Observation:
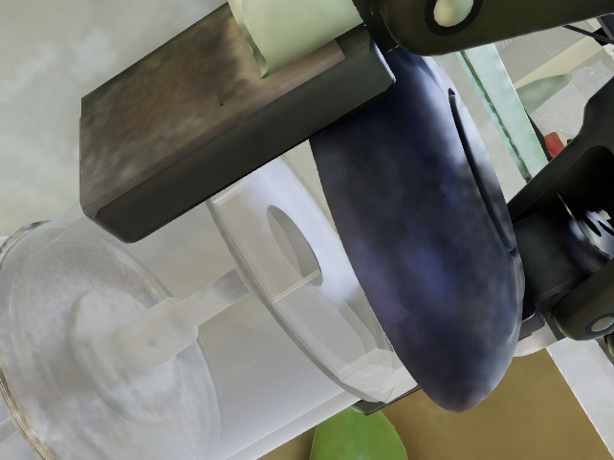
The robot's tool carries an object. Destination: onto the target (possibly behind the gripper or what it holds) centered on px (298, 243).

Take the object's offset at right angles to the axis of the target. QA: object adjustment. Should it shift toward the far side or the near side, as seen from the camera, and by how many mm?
Far side, 1.9 mm

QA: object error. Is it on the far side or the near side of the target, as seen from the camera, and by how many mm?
Near side, 1.9 mm

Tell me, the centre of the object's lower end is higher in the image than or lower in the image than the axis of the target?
Lower

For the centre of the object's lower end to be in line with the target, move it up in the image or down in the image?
Up

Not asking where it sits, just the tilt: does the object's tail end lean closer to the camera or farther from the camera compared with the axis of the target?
Closer

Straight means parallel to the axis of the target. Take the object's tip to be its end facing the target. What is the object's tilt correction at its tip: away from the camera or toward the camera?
The tip needs 7° toward the camera.

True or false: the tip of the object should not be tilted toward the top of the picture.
True

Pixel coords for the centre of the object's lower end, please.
[392, 205]

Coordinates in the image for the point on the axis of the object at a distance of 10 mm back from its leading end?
[457, 181]

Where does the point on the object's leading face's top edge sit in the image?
[318, 13]

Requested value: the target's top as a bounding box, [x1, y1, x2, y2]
[184, 102, 392, 402]

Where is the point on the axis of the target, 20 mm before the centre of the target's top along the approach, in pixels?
[409, 170]

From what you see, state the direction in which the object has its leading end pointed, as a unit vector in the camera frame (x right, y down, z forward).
[-0.89, 0.34, 0.30]

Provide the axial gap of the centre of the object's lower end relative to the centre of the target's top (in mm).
15.3 mm

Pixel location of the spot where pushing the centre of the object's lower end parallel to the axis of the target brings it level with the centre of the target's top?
[306, 261]
